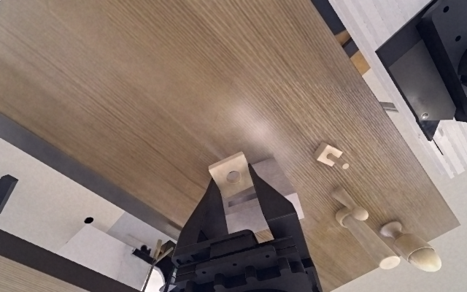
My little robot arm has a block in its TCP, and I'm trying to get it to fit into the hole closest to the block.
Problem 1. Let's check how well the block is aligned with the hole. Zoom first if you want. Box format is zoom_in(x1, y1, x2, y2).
zoom_in(210, 150, 310, 250)
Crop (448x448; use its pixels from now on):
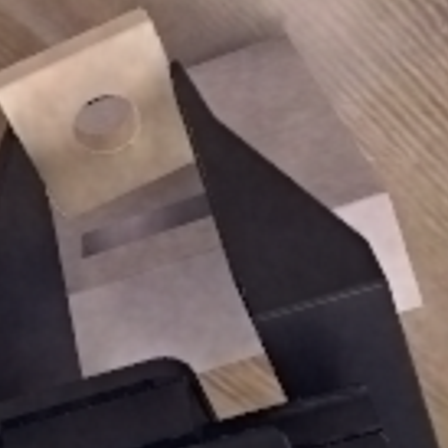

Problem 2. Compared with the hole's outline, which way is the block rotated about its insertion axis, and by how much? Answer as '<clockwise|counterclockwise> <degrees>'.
counterclockwise 10

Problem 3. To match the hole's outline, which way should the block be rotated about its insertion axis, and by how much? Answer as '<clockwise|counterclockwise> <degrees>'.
clockwise 10

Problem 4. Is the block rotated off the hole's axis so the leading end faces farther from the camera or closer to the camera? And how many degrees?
4° farther

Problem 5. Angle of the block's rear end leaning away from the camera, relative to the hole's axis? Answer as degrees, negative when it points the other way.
-4

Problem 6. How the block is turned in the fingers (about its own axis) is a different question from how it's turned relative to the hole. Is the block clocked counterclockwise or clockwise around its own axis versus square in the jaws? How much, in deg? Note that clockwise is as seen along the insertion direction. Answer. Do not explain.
11° counterclockwise

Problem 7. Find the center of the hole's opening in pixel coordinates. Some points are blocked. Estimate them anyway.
x=152, y=222

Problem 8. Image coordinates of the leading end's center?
x=133, y=179

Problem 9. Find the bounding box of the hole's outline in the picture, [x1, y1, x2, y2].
[80, 187, 228, 259]

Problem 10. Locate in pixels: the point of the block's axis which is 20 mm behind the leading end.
x=107, y=124

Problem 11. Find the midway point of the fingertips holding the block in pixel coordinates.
x=103, y=105

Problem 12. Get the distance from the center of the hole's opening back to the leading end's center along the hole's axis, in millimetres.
14.2

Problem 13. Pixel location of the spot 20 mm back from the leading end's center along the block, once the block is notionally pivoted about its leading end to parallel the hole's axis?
x=106, y=121

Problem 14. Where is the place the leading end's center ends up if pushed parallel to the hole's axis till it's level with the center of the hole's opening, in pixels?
x=151, y=217
